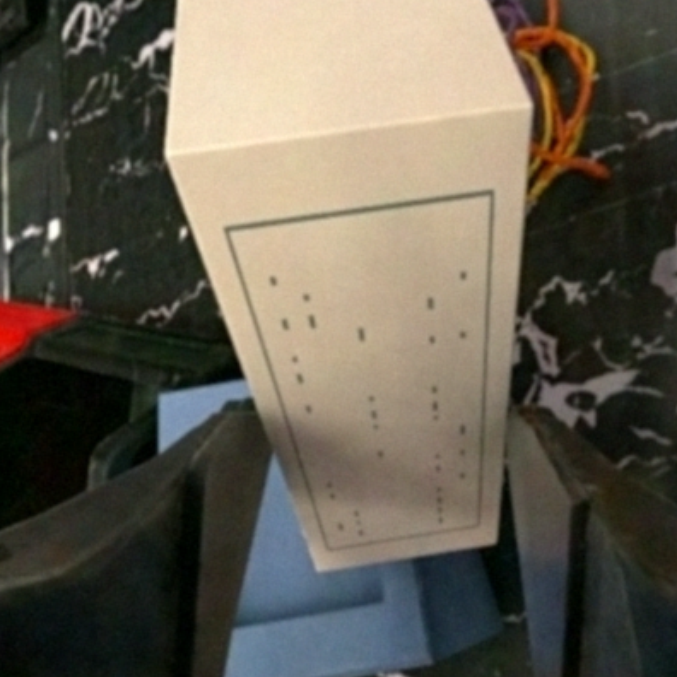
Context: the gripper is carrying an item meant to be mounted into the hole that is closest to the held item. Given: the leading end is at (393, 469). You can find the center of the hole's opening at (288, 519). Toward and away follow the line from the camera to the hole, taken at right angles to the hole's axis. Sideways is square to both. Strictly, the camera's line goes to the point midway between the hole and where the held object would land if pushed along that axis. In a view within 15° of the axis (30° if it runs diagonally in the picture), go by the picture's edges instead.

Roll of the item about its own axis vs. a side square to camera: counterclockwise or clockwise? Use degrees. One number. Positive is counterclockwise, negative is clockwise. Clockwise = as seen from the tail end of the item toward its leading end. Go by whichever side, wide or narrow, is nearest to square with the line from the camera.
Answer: +1
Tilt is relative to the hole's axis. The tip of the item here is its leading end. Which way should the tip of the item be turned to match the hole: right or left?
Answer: Right
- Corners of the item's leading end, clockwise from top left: (303, 405), (458, 381), (496, 543), (316, 573)
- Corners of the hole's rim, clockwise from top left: (202, 445), (359, 418), (384, 602), (208, 633)
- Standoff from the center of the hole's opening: 14.1 mm
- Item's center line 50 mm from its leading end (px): (377, 350)
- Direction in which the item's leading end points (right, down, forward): [0.05, 0.62, 0.78]
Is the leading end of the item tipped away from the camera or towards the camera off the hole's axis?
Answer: Towards
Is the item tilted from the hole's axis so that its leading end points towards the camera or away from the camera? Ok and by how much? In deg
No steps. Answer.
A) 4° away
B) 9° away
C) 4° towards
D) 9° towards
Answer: D
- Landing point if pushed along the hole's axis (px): (398, 485)
